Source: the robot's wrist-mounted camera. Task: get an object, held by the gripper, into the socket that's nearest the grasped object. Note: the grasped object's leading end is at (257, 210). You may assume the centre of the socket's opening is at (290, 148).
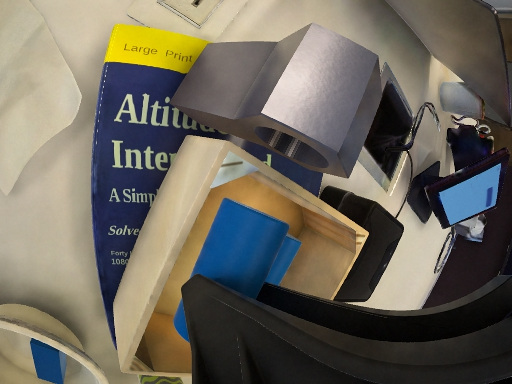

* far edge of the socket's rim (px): (286, 155)
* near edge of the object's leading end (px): (256, 211)
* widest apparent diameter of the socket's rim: 84 px
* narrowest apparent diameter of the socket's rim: 19 px
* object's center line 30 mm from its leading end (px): (228, 276)
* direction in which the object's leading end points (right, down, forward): [0.39, -0.92, 0.04]
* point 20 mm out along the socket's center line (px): (268, 192)
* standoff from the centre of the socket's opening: 28.3 mm
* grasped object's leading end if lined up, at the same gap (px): (258, 211)
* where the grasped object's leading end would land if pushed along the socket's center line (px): (288, 148)
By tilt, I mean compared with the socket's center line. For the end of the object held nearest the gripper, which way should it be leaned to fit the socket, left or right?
left
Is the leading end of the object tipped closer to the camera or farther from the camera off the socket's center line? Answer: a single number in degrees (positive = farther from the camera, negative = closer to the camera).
2
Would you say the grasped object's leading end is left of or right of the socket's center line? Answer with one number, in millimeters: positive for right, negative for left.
-0.6
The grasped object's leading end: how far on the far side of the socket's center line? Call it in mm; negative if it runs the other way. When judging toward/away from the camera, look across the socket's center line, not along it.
2.4
